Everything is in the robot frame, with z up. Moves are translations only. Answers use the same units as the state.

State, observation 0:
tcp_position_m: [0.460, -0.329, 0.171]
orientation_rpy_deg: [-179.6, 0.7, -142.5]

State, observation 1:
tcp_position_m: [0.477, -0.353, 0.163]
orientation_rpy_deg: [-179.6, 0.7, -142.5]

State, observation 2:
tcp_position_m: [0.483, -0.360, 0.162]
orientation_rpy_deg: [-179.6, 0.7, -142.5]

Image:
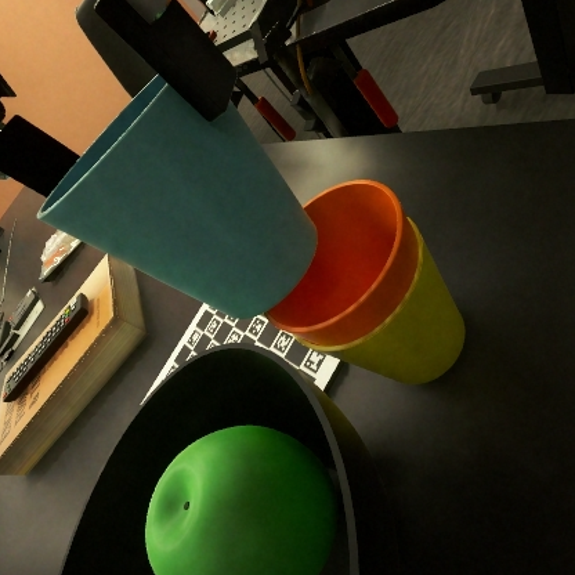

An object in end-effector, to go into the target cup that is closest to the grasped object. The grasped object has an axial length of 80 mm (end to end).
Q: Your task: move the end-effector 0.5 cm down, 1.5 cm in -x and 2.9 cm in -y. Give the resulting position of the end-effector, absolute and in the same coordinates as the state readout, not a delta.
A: [0.468, -0.389, 0.157]
